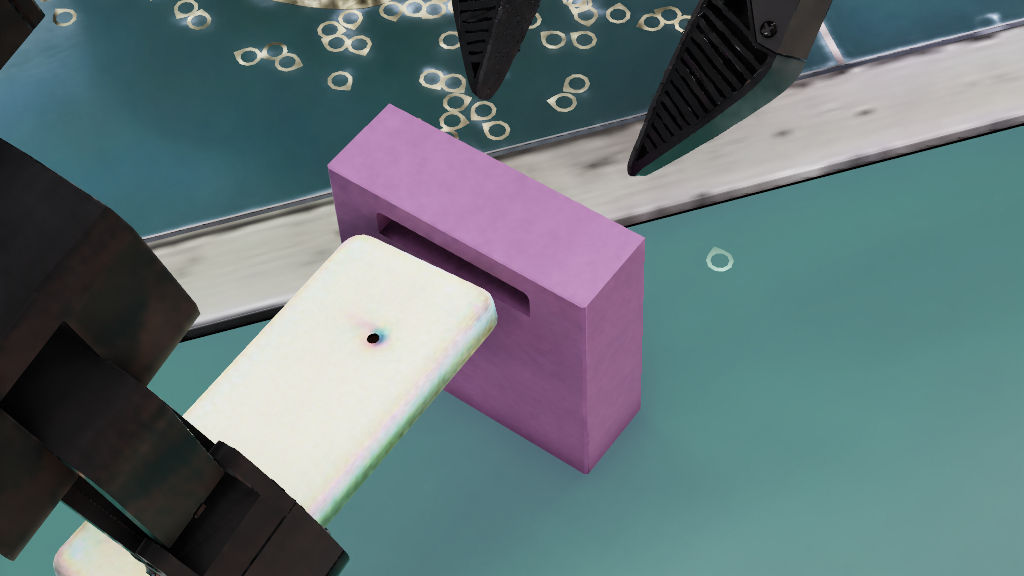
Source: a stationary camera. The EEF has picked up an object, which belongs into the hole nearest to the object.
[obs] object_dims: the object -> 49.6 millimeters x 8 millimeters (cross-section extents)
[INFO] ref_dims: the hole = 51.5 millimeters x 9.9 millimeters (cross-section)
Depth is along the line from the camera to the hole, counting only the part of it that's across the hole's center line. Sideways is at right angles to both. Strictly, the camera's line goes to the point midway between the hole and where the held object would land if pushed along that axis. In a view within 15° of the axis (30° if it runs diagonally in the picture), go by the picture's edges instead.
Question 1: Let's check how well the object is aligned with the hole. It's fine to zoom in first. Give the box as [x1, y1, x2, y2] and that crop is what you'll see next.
[130, 76, 630, 576]
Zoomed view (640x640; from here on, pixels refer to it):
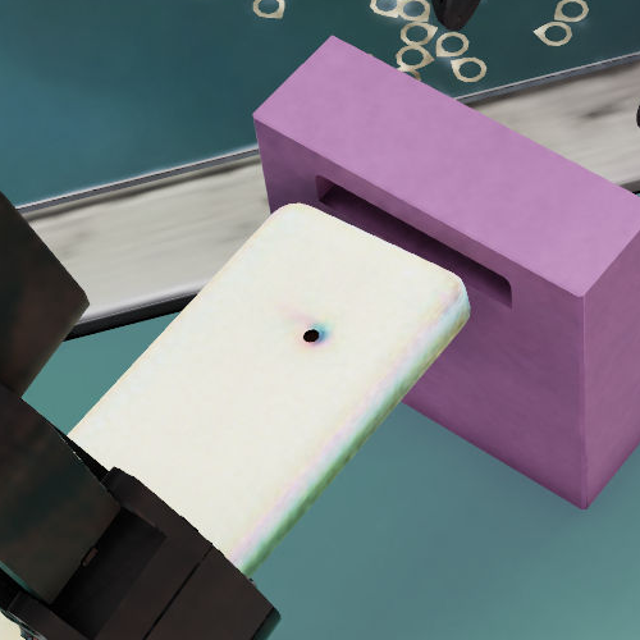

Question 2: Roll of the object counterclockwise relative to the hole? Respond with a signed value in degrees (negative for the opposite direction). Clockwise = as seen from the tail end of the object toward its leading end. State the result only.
7

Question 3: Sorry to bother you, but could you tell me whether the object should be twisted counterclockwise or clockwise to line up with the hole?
Clockwise

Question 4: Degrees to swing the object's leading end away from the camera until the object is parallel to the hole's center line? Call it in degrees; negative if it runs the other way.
1

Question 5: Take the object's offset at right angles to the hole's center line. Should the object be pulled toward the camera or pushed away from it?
pushed

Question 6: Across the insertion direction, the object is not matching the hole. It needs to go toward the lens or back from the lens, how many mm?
Back from the lens, 6.4 mm.

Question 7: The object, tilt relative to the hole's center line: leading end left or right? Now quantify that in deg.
Left, 1°

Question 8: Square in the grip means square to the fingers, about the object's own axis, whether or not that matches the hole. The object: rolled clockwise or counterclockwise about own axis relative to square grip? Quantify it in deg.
Counterclockwise, 7°
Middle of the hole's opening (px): [412, 239]
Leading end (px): [383, 247]
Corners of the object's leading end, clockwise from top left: [295, 195], [467, 275], [473, 300], [303, 219]
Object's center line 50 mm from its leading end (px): [231, 418]
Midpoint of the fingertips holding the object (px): [86, 598]
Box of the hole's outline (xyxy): [314, 171, 512, 309]
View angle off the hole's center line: 63°
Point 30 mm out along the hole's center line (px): [324, 335]
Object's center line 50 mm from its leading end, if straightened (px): [228, 413]
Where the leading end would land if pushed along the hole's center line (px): [409, 218]
